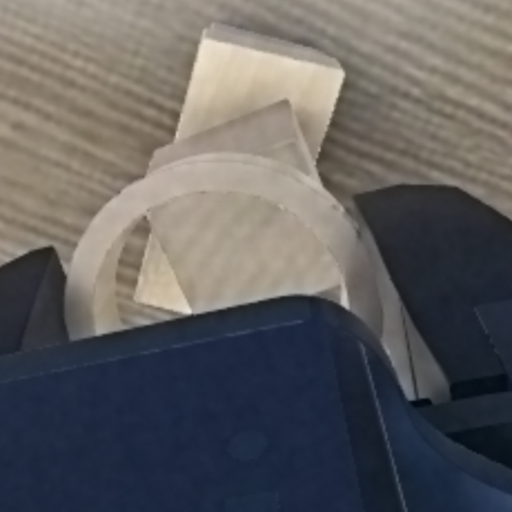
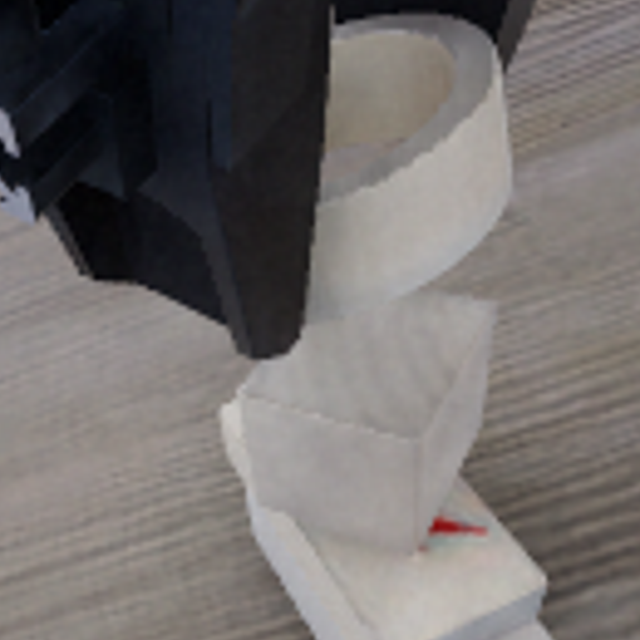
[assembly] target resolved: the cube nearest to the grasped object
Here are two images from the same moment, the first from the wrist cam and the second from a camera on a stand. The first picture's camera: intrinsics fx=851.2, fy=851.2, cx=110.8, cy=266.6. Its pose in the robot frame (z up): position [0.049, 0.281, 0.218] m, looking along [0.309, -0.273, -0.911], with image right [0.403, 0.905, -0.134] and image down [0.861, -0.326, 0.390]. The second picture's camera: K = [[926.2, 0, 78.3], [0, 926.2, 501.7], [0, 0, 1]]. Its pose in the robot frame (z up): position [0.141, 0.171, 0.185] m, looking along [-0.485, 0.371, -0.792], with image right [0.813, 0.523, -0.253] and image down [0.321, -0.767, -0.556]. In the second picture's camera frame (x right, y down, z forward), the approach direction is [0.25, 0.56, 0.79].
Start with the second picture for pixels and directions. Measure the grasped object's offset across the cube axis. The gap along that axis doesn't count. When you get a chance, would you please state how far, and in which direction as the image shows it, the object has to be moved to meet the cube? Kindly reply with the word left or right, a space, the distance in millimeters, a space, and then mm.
right 3 mm
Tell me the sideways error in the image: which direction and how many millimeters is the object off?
Left, 3 mm
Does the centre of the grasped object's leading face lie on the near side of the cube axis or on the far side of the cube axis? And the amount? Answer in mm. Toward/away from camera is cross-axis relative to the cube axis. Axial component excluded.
Near side, 1 mm
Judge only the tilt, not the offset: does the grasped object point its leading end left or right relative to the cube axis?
Right
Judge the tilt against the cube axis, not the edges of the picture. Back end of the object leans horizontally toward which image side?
Left
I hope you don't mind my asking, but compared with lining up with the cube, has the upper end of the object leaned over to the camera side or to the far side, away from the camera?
Far side
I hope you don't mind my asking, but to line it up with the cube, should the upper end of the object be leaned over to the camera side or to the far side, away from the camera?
Camera side
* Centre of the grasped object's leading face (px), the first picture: (225, 291)
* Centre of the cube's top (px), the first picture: (245, 239)
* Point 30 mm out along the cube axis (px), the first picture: (247, 315)
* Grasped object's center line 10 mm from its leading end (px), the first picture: (220, 307)
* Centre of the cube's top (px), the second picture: (365, 347)
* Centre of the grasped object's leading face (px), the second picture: (335, 217)
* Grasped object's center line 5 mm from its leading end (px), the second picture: (326, 184)
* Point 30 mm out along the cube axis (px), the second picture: (362, 181)
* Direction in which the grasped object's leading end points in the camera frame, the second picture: [0.41, 0.63, 0.66]
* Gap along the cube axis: 26 mm
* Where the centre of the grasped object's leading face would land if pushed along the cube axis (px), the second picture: (341, 353)
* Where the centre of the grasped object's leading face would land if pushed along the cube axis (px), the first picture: (227, 230)
